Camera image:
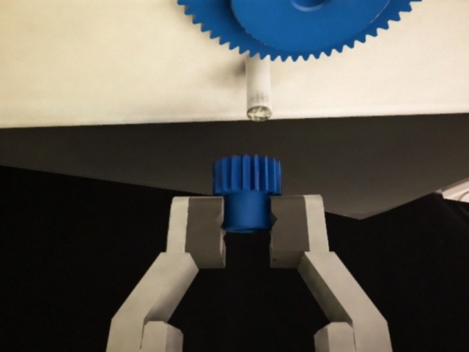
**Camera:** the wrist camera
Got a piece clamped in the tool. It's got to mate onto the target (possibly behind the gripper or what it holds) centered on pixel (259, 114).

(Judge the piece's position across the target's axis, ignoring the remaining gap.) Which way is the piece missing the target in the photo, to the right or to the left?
It's missing it to the left.
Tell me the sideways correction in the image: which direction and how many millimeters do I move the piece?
Right, 4.4 mm
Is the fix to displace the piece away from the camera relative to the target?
No
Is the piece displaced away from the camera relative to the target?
Yes
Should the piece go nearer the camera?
Yes
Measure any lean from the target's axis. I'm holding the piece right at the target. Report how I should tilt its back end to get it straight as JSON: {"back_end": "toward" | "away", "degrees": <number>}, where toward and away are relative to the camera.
{"back_end": "toward", "degrees": 9}
